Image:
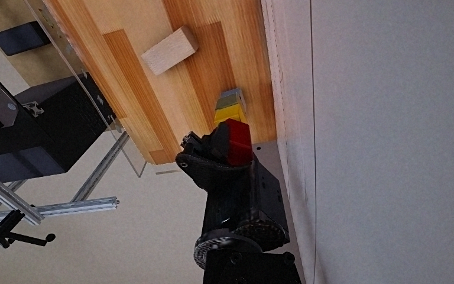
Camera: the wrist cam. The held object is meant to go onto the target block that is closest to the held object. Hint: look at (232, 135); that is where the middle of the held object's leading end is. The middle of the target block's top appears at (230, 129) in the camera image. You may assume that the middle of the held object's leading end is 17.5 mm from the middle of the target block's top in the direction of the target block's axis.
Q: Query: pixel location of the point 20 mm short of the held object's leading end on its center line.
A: (232, 146)

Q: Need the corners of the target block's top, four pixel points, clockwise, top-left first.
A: (213, 122), (239, 115), (247, 135), (223, 142)

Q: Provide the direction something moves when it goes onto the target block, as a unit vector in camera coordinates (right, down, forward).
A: [0.06, -0.60, 0.80]

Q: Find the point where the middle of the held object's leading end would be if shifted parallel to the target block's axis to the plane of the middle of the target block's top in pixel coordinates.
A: (232, 126)

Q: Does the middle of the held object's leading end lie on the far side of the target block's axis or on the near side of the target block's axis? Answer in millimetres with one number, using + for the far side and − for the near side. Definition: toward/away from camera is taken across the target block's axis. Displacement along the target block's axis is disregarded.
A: -4.3

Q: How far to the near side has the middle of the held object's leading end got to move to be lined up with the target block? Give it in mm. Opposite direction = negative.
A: -4.3

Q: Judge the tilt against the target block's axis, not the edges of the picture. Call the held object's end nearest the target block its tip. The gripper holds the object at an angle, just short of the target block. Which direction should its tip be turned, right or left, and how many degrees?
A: Right, 2 degrees

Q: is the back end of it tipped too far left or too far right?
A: right
